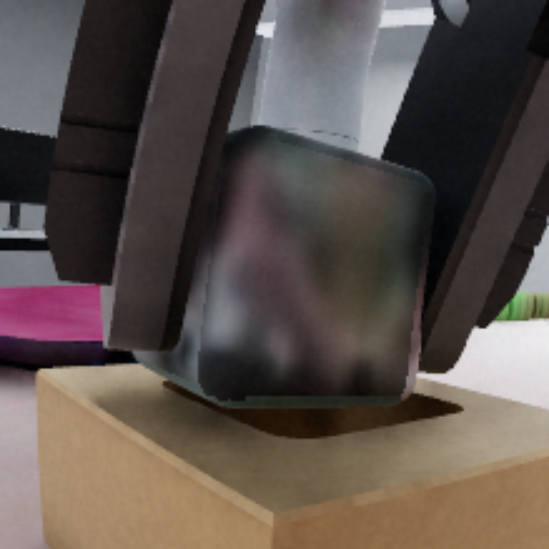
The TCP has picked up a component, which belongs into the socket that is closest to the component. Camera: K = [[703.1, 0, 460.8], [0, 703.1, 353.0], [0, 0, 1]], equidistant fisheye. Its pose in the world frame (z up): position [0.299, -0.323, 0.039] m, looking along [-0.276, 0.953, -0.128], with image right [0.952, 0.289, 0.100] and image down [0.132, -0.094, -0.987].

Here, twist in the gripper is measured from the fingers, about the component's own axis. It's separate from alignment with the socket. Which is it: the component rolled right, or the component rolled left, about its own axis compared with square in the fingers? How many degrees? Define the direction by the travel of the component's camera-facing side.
Right, 11°
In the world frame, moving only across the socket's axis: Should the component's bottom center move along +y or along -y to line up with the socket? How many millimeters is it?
+y, 5.6 mm
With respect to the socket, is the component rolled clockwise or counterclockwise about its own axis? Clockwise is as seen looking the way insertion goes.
Clockwise
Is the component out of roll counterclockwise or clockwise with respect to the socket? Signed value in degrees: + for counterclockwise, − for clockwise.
-5
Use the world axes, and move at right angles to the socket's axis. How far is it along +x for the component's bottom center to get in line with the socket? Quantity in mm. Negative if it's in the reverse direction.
+2.7
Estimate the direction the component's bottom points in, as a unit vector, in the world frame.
[-0.02, -0.07, -1.00]
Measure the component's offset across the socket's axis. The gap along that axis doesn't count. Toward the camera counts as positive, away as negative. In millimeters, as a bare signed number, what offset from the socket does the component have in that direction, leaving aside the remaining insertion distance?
3.5
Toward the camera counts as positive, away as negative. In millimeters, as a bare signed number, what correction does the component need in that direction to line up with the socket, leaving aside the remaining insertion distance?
-3.5
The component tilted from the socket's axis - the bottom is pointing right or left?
Left
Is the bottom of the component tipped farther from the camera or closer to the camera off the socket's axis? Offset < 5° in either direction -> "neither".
neither
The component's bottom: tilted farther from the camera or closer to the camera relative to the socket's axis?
Closer
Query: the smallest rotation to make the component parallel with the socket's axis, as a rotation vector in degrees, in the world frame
[4, -1, 0]
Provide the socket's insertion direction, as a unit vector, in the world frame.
[0.00, 0.00, -1.00]
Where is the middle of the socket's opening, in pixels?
x=310, y=395
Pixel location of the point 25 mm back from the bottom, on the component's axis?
x=296, y=159
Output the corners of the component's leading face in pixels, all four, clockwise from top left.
x=123, y=364, x=298, y=371, x=427, y=413, x=213, y=414
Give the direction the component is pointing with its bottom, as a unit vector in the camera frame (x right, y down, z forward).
[-0.14, 0.99, 0.07]
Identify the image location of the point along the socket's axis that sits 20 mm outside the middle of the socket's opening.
x=325, y=219
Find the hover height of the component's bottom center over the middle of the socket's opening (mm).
1.2 mm
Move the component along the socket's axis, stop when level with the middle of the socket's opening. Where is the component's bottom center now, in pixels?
x=264, y=399
